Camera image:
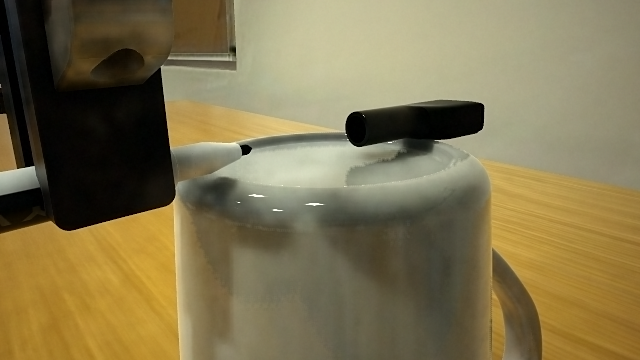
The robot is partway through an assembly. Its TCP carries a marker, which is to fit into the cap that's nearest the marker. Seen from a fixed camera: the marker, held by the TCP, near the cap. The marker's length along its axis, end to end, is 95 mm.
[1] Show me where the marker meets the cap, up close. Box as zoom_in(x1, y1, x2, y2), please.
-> zoom_in(100, 0, 450, 350)
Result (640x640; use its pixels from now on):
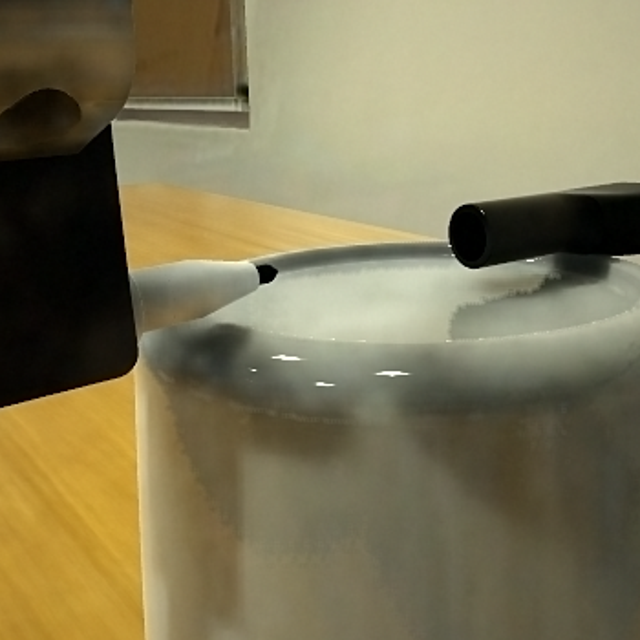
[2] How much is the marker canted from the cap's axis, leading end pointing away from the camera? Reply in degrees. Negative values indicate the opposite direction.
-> 3
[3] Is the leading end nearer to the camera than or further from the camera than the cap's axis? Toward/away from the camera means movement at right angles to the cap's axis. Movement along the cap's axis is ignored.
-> Nearer
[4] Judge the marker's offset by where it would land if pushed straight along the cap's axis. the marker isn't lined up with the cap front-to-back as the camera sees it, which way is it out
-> forward, toward the camera
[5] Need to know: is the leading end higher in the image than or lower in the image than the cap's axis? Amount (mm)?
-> 0.3 mm lower
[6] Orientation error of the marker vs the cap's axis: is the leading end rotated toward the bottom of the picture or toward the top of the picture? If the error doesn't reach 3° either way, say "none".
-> none
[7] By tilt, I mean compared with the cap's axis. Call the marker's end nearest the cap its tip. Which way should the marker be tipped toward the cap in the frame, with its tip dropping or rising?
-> dropping
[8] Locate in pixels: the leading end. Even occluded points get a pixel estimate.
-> x=278, y=270
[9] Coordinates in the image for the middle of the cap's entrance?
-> x=468, y=236
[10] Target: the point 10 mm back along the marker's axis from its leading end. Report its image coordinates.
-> x=209, y=285
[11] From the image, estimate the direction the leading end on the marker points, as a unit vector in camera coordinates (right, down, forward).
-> [0.74, -0.22, 0.64]
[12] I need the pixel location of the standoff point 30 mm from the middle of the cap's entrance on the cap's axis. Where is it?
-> x=299, y=265
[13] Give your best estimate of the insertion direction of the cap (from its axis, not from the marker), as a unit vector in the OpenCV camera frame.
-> [0.78, -0.18, 0.60]
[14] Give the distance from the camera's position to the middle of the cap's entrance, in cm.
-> 14.1 cm
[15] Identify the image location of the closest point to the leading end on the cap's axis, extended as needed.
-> x=271, y=269
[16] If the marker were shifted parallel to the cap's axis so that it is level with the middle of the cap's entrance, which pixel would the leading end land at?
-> x=476, y=237
